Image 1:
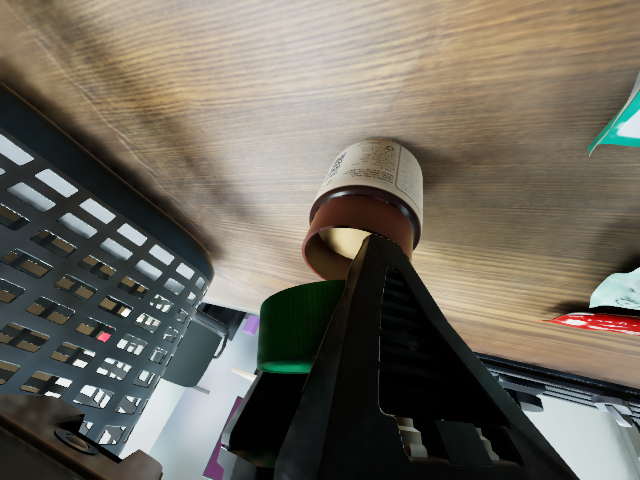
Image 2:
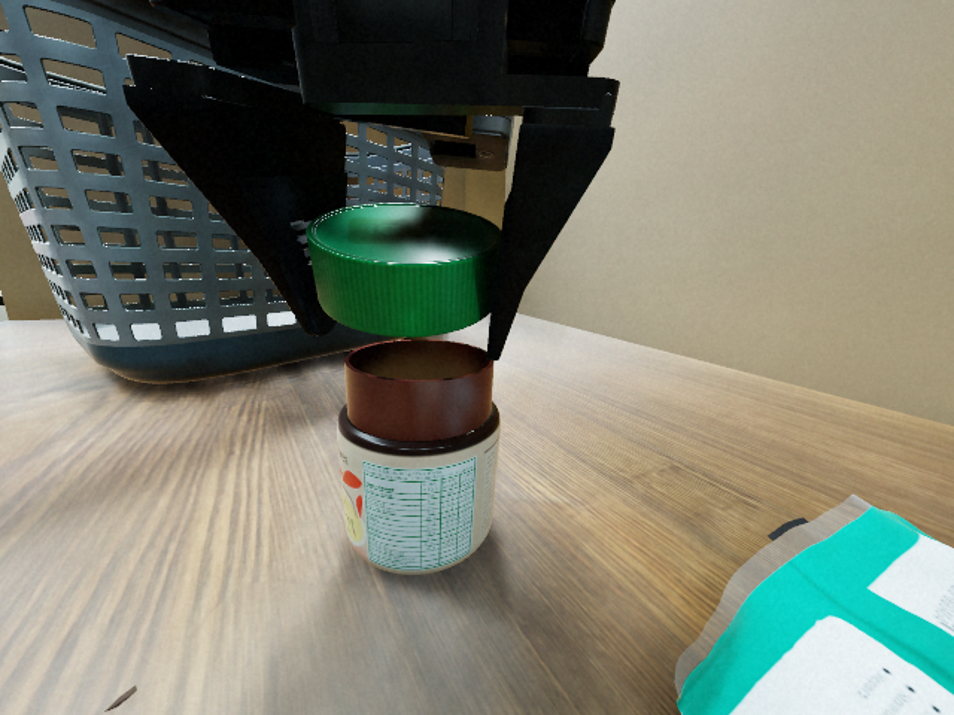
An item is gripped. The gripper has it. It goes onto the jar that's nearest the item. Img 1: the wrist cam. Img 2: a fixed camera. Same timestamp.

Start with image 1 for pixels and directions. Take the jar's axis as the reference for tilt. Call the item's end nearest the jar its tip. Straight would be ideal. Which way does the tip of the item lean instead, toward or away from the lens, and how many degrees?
Toward the lens, 4°

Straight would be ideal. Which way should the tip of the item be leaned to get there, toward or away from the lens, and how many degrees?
Away from the lens, 4°

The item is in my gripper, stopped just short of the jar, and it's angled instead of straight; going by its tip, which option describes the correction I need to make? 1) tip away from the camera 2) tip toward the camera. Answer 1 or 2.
1

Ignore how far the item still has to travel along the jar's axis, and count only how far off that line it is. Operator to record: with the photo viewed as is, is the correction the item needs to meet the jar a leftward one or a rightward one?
Rightward

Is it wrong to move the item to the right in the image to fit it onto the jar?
No

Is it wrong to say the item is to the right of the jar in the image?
Yes

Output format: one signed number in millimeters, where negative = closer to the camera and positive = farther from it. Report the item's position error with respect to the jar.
3.4

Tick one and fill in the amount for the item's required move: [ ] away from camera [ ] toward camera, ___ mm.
Toward camera, 3.4 mm

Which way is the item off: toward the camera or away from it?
Away from the camera, 3.4 mm.

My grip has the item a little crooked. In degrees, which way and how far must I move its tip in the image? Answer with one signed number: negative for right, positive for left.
-20°

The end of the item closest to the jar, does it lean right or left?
It leans left.
